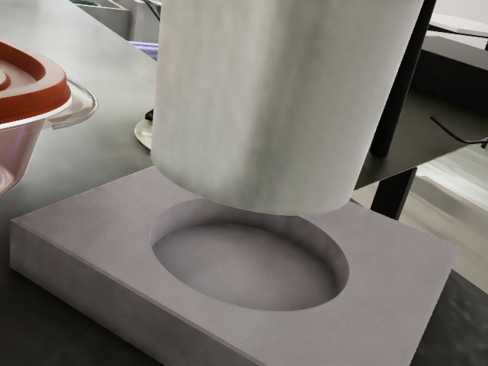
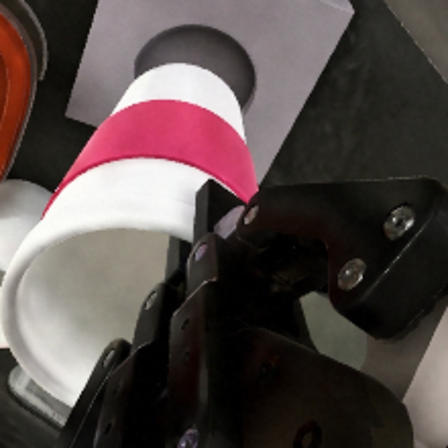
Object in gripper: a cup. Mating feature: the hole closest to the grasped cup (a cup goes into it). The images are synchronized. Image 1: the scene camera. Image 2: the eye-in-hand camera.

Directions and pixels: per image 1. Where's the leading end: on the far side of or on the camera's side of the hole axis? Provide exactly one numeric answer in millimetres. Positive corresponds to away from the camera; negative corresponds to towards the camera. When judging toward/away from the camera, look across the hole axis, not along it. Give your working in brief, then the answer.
Image 1: leading end at (251, 172), hole at (250, 245)
Image 2: leading end at (180, 120), hole at (192, 84)
Let g be the gap along the axis, d the offset away from image 1's camera, and s the offset to the right in image 1
s ≈ -5.7 mm
In image 1 it looks 23.5 mm out along the axis: 0.86 g + 0.51 d + 0.01 s = 23.5
In image 2 it looks 20.4 mm out along the axis: 0.43 g - 0.89 d - 0.16 s = 20.4
Solving: g = 31.4 mm, d = -6.7 mm
So: -6.7

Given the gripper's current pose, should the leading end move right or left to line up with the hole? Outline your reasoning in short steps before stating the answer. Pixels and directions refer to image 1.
Leading end at (251, 172), hole at (250, 245)
Gap along the axis ≈ 31.3 mm
Pushed straight in, it lands at (233, 251)
Its miss has a component of 15.5 px left
Scale that way ≈ 2.74 px/mm
Offset = 15.5 / 2.74 = 5.7 mm
So: Right

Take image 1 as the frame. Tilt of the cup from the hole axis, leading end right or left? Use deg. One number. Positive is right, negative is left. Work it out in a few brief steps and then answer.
Leading end at (251, 172)
50 mm back along its center line: (284, 20)
If it were straight, that would be at (285, 21)
The difference has a component of 1.4 px left
At about 3.34 px/mm, that's 1.4 / 3.34 = 0.4 mm
Its back end leans asin(0.4 / 50) = 0° that way
So: 0

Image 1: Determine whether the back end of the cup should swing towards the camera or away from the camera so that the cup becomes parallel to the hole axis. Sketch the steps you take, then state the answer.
If it were straight, the cup would be seen about 67° from end-on
It's seen about 71° from end-on
Its back end leans 71 - 67 = 4° away from the camera, so its leading end points towards the camera
So: Towards
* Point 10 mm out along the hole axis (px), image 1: (256, 222)
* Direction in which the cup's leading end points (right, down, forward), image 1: [-0.20, 0.92, 0.35]
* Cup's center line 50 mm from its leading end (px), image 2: (171, 163)
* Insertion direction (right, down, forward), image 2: [0.10, -0.51, 0.85]
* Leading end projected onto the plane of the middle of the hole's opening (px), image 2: (184, 95)

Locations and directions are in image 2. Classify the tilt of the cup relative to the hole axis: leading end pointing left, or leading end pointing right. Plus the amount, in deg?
Right, 1°
